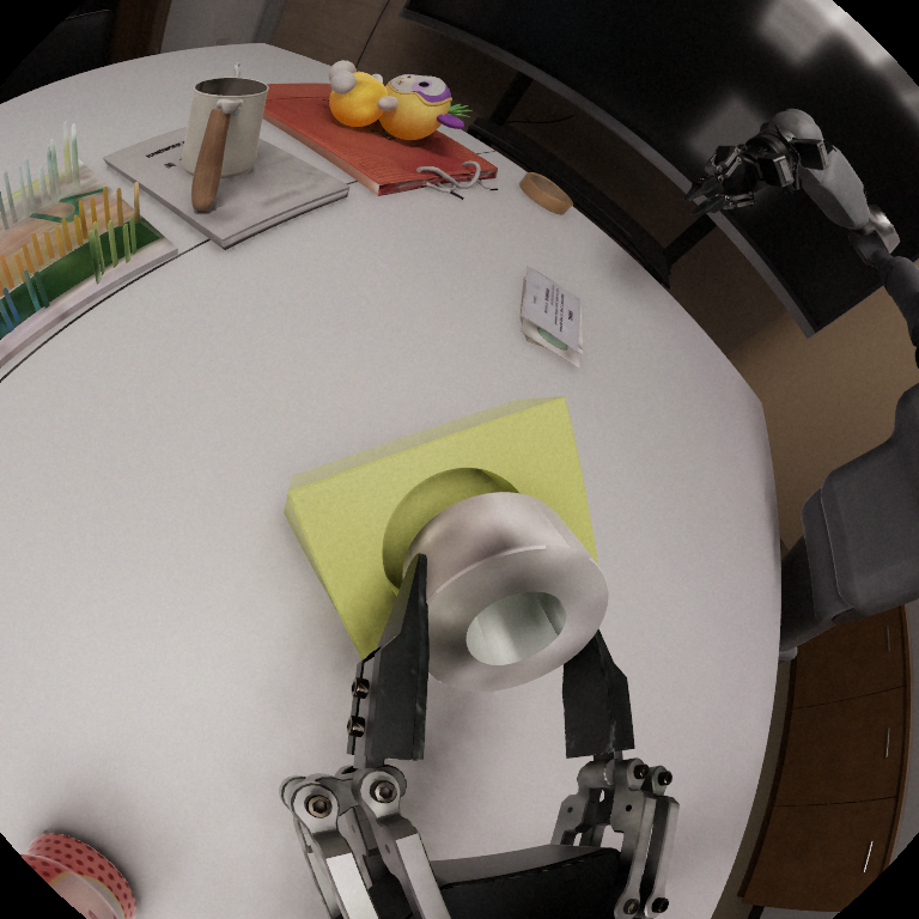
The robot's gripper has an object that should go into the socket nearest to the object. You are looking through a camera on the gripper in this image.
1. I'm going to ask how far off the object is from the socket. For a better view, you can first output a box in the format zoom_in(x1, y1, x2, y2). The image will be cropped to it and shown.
zoom_in(270, 420, 610, 760)
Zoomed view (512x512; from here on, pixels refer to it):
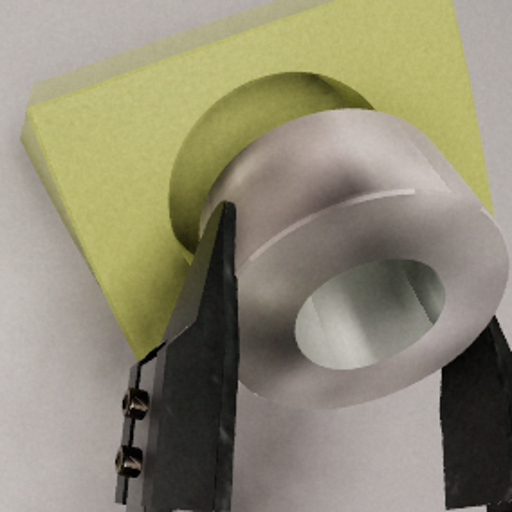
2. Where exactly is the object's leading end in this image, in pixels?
(329, 222)
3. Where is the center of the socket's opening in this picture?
(290, 193)
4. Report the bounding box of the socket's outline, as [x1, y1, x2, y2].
[169, 72, 396, 303]
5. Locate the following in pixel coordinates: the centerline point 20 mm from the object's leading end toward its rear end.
(353, 277)
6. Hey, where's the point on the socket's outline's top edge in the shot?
(290, 71)
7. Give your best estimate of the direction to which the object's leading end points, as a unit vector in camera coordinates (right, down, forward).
[-0.21, -0.38, 0.90]
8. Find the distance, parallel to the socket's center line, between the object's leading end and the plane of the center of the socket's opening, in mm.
15.4 mm
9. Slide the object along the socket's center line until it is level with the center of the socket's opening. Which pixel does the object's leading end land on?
(304, 203)
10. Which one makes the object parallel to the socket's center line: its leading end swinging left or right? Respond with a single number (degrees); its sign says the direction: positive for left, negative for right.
8
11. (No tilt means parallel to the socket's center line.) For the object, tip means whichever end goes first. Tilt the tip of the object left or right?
Left
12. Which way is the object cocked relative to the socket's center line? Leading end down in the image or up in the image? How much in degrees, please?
16° up
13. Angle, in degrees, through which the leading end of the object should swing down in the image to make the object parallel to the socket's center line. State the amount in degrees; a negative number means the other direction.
16
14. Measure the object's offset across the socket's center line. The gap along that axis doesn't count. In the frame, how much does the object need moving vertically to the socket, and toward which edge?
3.3 mm, toward the top edge
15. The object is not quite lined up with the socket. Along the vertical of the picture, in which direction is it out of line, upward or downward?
Downward
